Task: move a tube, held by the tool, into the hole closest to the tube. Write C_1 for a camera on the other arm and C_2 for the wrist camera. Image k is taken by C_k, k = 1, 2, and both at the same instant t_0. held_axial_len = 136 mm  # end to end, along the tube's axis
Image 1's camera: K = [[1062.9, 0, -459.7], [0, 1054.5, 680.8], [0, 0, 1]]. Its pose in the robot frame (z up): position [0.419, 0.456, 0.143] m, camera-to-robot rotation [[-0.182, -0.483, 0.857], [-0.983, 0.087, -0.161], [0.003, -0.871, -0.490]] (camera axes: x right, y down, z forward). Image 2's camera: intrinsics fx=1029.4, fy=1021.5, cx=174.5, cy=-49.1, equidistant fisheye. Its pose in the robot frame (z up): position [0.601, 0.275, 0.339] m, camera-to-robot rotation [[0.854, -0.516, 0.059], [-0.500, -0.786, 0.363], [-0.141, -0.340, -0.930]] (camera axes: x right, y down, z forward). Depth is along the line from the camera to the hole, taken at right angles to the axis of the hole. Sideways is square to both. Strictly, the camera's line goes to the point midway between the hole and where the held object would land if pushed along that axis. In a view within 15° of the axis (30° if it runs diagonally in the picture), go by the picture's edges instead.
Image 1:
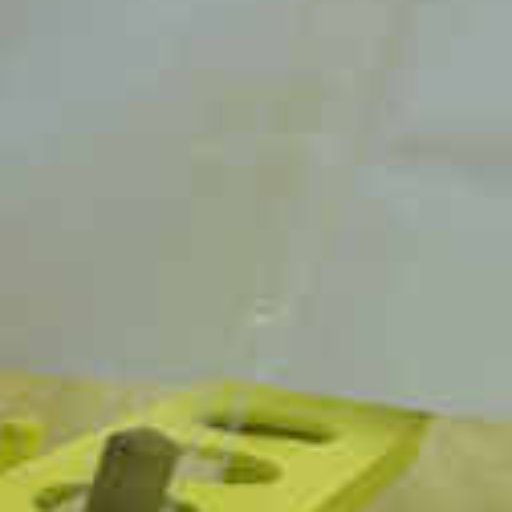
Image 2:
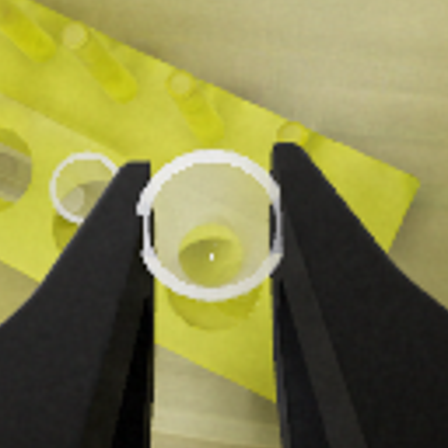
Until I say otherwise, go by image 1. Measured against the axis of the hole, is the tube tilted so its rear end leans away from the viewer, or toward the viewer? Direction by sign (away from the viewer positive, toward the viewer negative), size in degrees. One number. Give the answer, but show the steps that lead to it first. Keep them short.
If it were straight, the tube would be seen about 81° from end-on
It's seen about 87° from end-on
Its rear end leans 87 - 81 = 6° away from the viewer, so its leading end points toward the viewer
Answer: 6
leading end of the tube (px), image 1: (250, 334)
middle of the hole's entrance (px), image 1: (262, 425)
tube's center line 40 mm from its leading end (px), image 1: (335, 75)
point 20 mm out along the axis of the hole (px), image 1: (302, 309)
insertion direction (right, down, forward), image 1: [0.00, 0.87, 0.49]
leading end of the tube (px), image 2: (210, 255)
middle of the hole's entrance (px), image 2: (213, 284)
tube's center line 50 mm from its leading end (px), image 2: (211, 249)
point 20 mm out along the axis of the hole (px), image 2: (203, 282)
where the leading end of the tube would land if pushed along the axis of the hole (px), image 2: (217, 258)
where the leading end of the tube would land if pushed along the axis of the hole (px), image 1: (222, 420)
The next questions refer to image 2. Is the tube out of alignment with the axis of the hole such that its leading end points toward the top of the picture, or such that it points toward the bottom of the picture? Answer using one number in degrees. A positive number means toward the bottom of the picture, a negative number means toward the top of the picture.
-2
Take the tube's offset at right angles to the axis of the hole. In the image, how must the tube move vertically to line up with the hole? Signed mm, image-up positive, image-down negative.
-6.2 mm
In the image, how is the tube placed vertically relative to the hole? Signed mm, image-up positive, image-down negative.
+6.2 mm
